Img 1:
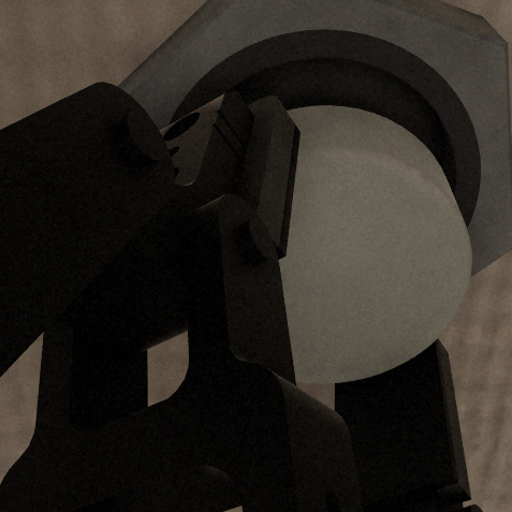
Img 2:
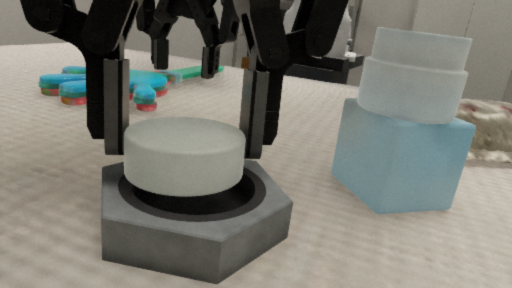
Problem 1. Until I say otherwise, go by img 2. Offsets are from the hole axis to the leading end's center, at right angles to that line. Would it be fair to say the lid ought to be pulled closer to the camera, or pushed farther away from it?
pulled
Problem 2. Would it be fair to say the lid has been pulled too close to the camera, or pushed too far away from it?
pushed
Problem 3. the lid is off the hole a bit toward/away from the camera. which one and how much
away, 2.2 mm
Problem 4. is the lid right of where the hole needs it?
no
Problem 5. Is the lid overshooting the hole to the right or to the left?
left
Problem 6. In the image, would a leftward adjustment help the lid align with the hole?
No
